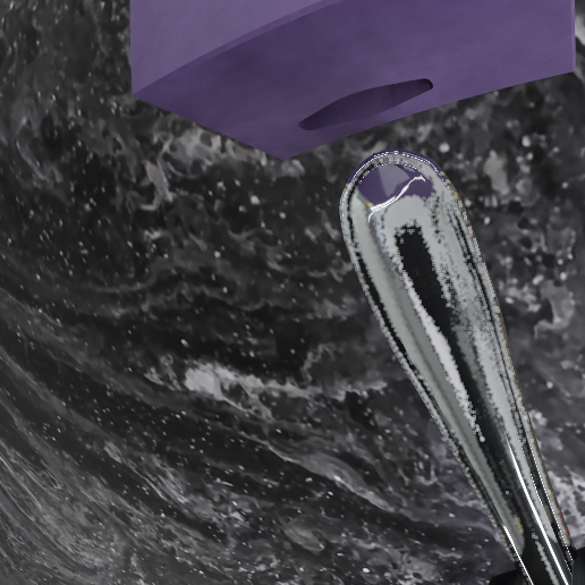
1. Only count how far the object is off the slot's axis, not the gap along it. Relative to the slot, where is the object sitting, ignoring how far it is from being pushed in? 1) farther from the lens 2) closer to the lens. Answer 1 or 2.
1

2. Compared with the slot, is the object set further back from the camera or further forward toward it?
Further back

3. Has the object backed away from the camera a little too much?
Yes

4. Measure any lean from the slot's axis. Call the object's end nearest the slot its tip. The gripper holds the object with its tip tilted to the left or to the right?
The tip is tilted to the left.

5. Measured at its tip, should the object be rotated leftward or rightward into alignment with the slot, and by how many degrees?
Rightward, 8.7°
